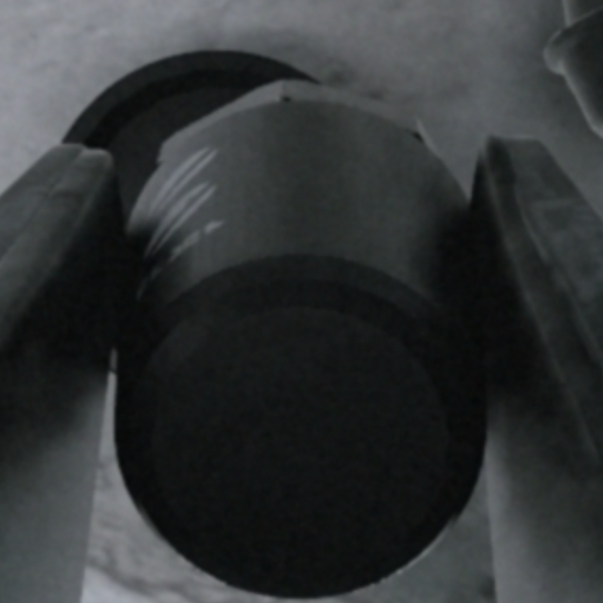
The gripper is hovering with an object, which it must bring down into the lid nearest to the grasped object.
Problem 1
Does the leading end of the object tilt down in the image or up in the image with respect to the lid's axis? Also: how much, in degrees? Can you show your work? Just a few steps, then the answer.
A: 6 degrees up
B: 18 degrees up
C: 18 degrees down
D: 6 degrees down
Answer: Leading end at (304, 243)
30 mm back along its center line: (301, 379)
If it were straight, that would be at (305, 251)
The difference has a component of 129.3 px down in the image
At about 13.83 px/mm, that's 129.3 / 13.83 = 9.3 mm
Its back end leans asin(9.3 / 30) = 18° that way, so its leading end points up in the image
Answer: B

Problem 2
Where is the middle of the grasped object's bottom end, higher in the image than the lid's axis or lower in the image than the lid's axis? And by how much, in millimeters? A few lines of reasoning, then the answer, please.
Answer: Leading end at (304, 243), lid at (217, 227)
Gap along the axis ≈ 25.1 mm
Pushed straight in, it lands at (303, 238)
Its miss has a component of 11.1 px down in the image
Scale that way ≈ 9.81 px/mm
Offset = 11.1 / 9.81 = 1.1 mm
Answer: Lower, 1.1 mm

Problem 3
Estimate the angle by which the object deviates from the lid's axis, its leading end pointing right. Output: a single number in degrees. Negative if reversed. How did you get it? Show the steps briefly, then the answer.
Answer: Leading end at (304, 243)
30 mm back along its center line: (301, 379)
If it were straight, that would be at (305, 251)
The difference has a component of 3.0 px left
At about 13.74 px/mm, that's 3.0 / 13.74 = 0.2 mm
Its back end leans asin(0.2 / 30) = 0° that way
Answer: 0

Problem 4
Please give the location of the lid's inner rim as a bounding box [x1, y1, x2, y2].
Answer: [58, 70, 374, 385]

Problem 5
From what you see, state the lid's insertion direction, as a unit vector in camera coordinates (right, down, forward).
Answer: [-0.04, 0.07, 1.00]

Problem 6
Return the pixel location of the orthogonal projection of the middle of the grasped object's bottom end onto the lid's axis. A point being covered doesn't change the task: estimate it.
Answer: (204, 230)
